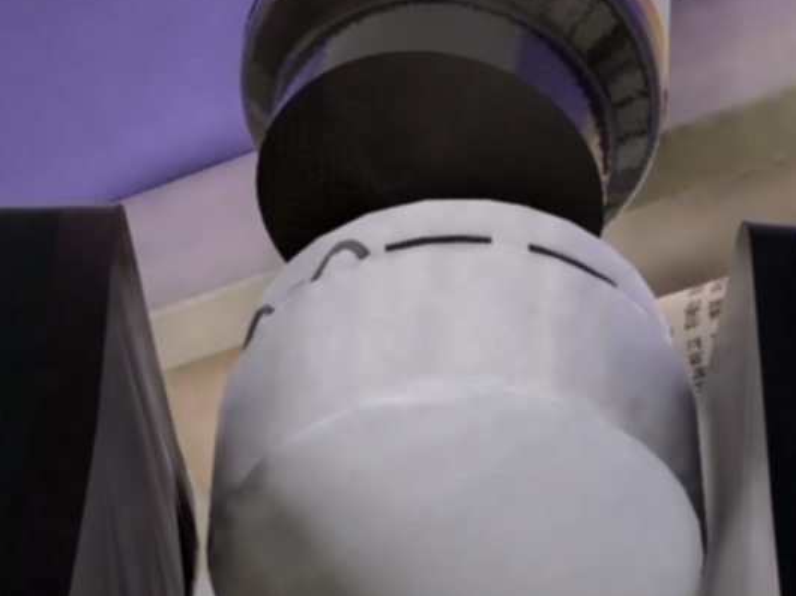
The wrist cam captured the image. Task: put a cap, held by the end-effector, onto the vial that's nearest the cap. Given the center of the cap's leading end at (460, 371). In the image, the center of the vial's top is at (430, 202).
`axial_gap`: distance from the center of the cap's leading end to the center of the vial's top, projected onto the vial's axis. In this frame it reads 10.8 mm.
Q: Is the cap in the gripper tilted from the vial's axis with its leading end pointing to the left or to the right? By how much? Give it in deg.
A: left, 6 degrees
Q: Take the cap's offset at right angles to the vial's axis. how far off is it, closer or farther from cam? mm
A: farther, 1.8 mm
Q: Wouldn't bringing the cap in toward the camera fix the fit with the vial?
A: Yes
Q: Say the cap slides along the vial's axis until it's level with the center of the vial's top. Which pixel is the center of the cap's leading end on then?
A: (483, 240)
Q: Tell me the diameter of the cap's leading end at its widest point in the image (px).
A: 430 px
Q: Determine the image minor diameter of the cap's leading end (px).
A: 325 px
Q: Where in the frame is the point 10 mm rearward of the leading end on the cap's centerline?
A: (460, 518)
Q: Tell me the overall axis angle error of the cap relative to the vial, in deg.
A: 6 degrees
